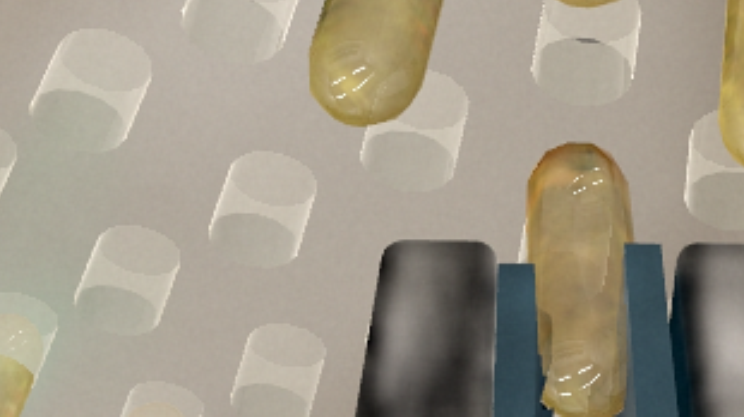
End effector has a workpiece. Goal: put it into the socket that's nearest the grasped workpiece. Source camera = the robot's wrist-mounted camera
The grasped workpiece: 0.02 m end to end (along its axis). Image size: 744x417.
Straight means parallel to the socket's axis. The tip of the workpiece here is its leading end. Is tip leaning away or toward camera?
away
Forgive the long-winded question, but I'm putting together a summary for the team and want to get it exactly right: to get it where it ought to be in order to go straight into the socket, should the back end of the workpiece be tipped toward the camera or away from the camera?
Away
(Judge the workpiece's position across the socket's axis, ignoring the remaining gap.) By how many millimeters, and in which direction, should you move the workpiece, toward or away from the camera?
2.0 mm toward the camera
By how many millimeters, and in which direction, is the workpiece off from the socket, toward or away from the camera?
2.0 mm away from the camera
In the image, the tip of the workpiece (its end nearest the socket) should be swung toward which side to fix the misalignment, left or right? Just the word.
right
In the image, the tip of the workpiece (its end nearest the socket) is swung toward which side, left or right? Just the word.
left
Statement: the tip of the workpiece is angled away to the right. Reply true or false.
false
